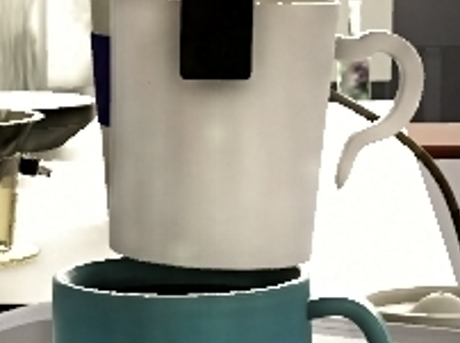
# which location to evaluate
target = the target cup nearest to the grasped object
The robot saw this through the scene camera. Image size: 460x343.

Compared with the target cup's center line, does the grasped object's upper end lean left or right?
Right
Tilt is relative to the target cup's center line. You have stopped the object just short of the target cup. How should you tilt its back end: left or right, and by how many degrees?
Left, 4°
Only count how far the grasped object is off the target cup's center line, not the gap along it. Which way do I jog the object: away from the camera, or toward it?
toward
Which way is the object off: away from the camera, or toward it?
away
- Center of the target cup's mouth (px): (180, 273)
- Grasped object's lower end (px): (209, 252)
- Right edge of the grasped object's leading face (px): (311, 258)
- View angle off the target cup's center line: 80°
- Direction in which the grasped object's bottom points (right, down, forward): [-0.04, 0.98, 0.17]
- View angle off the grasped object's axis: 81°
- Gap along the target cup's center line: 4 mm
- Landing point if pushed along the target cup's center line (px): (209, 265)
